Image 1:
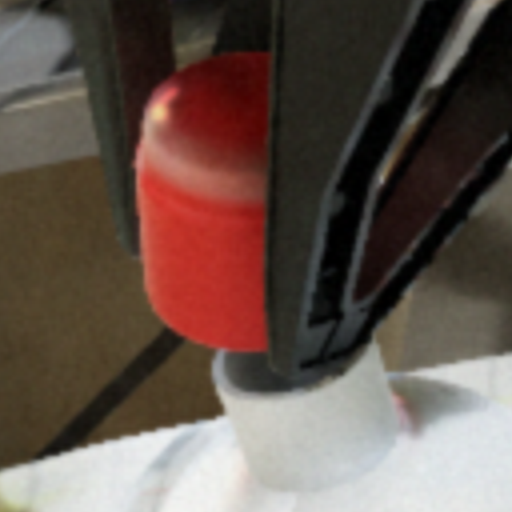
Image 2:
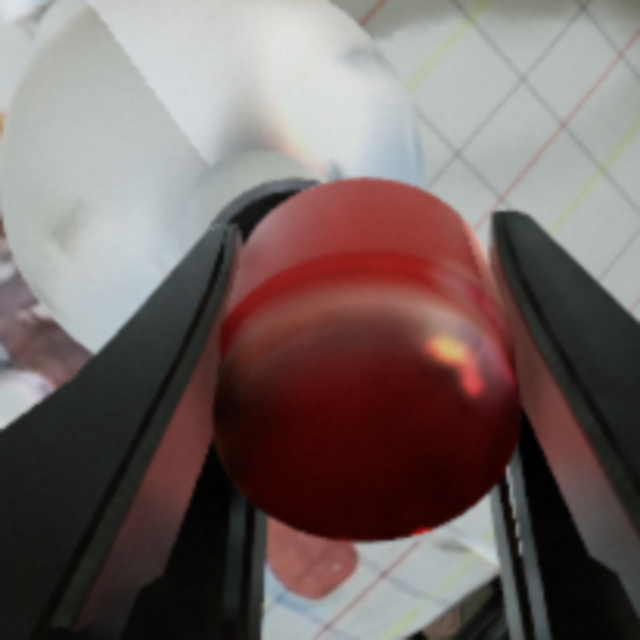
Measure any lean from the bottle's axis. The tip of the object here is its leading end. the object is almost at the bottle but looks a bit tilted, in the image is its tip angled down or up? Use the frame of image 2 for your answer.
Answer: its tip is angled up.
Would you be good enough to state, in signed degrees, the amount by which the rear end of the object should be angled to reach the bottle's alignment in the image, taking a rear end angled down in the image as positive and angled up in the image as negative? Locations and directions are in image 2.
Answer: -5.0°
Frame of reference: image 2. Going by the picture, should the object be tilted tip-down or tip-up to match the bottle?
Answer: tip-down
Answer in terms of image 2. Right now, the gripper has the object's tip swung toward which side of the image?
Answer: Right
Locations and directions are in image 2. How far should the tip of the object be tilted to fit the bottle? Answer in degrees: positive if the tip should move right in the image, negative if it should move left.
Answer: -19.5°
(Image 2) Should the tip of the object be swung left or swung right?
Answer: It should be swung left.
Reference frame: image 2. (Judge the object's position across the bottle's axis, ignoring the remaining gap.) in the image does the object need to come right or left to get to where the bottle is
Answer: left
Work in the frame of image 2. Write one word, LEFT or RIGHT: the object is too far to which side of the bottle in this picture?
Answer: RIGHT
